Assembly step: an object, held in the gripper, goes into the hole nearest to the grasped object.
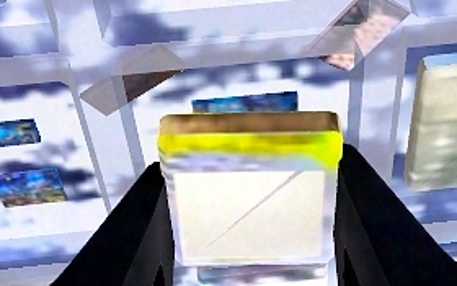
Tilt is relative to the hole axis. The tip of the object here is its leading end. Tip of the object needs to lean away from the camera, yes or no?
No
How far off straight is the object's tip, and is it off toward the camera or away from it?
1.7°, away from the camera
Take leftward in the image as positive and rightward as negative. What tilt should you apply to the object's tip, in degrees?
4.6°
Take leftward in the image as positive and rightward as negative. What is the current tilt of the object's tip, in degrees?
-4.6°
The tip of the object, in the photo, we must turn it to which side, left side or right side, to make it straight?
left
